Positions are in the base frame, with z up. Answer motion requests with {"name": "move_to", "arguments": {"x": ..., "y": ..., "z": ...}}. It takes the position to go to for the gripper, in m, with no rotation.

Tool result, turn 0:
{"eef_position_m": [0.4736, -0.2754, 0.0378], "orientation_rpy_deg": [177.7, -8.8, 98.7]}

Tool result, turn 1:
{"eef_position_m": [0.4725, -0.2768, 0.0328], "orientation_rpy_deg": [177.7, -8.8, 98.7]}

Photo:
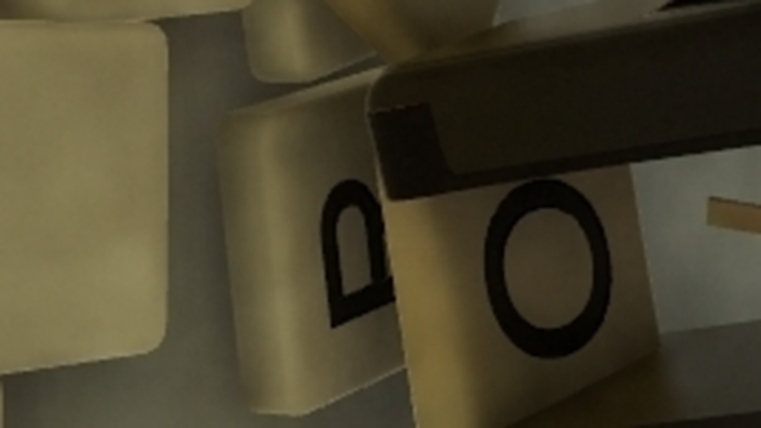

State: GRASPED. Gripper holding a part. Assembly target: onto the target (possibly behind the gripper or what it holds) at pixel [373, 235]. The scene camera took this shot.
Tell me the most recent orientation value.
[177.7, -8.8, 98.7]
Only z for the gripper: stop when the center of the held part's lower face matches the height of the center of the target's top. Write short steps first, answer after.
Now at [0.4725, -0.2768, 0.0328]
Move by [0.0000, 0.0000, -0.0081]
x: 0.4725 + 0.0000 = 0.4725
y: -0.2768 + 0.0000 = -0.2768
z: 0.0328 - 0.0081 = 0.0247
So: {"name": "move_to", "arguments": {"x": 0.4725, "y": -0.2768, "z": 0.0247}}
